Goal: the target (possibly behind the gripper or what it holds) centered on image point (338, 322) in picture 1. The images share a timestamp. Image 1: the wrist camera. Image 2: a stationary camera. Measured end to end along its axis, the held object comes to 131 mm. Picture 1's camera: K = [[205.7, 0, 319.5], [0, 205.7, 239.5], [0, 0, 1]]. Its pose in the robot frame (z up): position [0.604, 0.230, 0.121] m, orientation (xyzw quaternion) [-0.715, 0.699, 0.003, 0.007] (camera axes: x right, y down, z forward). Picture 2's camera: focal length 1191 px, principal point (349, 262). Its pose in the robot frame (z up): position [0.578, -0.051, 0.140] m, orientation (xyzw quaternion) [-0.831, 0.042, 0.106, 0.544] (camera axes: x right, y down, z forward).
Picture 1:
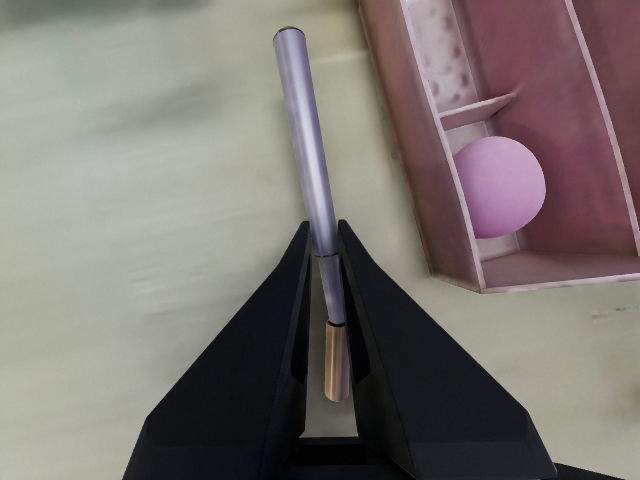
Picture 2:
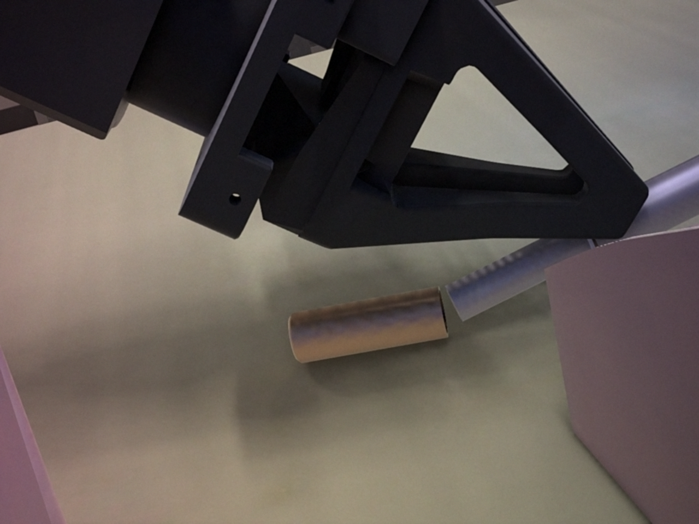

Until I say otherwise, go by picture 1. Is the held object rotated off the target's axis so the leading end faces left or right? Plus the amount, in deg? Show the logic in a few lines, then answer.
Leading end at (338, 318)
50 mm back along its center line: (322, 228)
If it were straight, that would be at (340, 226)
The difference has a component of 17.4 px left
At about 1.93 px/mm, that's 17.4 / 1.93 = 9.0 mm
Its rear end leans asin(9.0 / 50) = 10° that way, so its leading end points right
=> right, 10°

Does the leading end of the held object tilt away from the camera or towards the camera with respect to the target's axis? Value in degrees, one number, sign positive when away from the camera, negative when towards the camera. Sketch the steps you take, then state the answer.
If it were straight, the held object would be seen about 70° from end-on
It's seen about 57° from end-on
Its rear end leans 70 - 57 = 13° towards the camera, so its leading end points away from the camera
=> 13

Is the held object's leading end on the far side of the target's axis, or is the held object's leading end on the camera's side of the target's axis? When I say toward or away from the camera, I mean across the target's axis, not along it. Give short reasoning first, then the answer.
Picture 1: leading end at (338, 318), target at (338, 322)
Picture 2: leading end at (453, 304), target at (443, 311)
Let g be the gap along the axis, d the offset away from picture 1's camera, and s the offset to the right in picture 1
s ≈ 0.1 mm
In picture 1 it looks 2.2 mm out along the axis: 0.93 g + 0.36 d = 2.2
In picture 2 it looks -1.4 mm across the axis (down is positive): 0.93 d + 0.36 s = -1.4
Solving: g = 3.0 mm, d = -1.5 mm
=> camera's side
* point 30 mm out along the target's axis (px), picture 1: (339, 267)
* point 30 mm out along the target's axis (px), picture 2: (561, 290)
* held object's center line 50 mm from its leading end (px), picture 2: (632, 215)
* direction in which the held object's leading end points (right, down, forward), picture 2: [-0.90, 0.44, 0.02]
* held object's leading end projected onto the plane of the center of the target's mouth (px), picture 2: (442, 306)
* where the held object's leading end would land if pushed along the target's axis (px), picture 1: (338, 323)

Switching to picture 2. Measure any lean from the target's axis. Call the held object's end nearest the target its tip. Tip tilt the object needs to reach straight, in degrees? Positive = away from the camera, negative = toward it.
+5°
